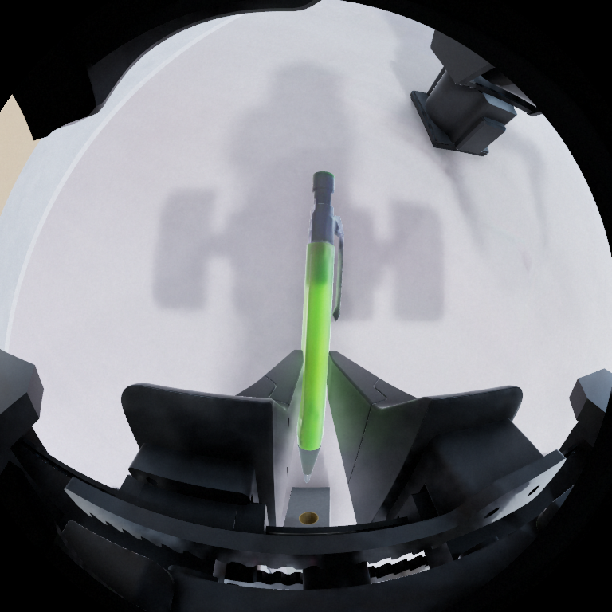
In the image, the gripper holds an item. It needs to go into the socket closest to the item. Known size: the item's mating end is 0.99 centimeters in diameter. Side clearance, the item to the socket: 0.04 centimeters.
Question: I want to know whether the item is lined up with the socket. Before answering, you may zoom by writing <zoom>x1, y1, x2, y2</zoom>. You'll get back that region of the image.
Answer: <zoom>250, 440, 390, 580</zoom>
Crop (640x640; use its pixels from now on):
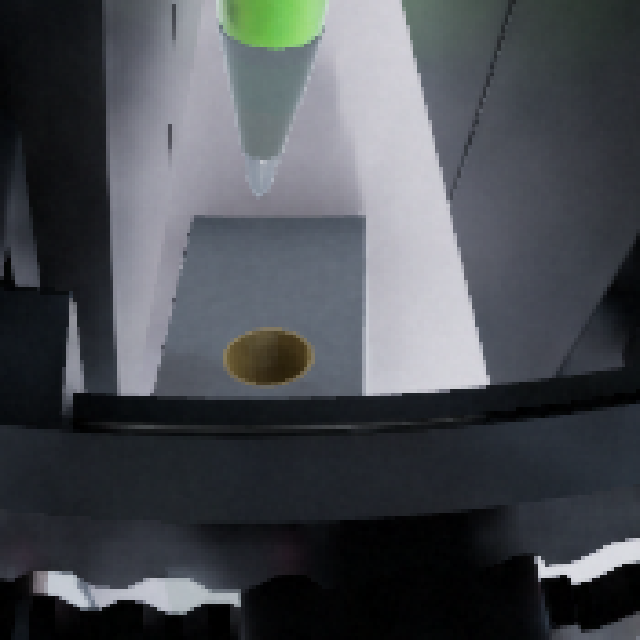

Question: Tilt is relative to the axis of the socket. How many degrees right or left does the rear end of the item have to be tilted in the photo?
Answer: 6° left.
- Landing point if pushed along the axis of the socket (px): x=274, y=369
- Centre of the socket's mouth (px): x=268, y=357

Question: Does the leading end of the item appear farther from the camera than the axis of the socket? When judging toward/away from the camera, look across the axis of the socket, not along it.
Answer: No

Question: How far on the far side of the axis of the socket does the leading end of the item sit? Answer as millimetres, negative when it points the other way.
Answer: -2.6
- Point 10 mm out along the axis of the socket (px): x=263, y=308
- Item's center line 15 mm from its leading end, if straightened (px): x=250, y=99
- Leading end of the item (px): x=258, y=198

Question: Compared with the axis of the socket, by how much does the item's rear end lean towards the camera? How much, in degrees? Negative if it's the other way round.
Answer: +2

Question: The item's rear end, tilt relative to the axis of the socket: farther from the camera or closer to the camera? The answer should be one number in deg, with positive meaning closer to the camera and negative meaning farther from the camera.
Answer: +2
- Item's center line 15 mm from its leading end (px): x=265, y=101
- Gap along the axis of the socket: 31.9 mm
